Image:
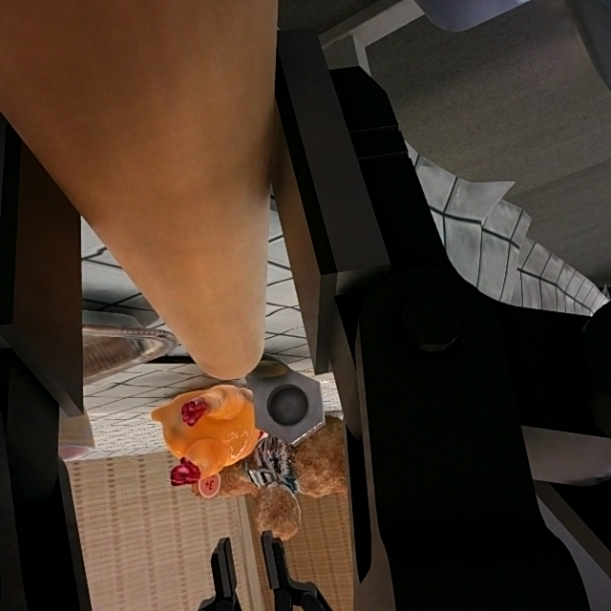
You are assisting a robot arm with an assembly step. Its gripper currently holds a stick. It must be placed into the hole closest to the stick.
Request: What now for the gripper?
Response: Tilt the stick's rear end 8° left, pivoting on its leading end. Then slide it straight in.
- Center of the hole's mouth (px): (287, 404)
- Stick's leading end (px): (228, 343)
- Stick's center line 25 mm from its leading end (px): (224, 332)
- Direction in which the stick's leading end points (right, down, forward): [-0.07, 0.21, 0.98]
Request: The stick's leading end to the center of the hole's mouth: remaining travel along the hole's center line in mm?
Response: Can't tell exactly from nearly end-on: probably 219 to 269 mm. A look from the side would help.
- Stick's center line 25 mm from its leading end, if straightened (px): (214, 330)
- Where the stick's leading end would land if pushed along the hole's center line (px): (287, 404)
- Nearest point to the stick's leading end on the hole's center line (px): (227, 344)
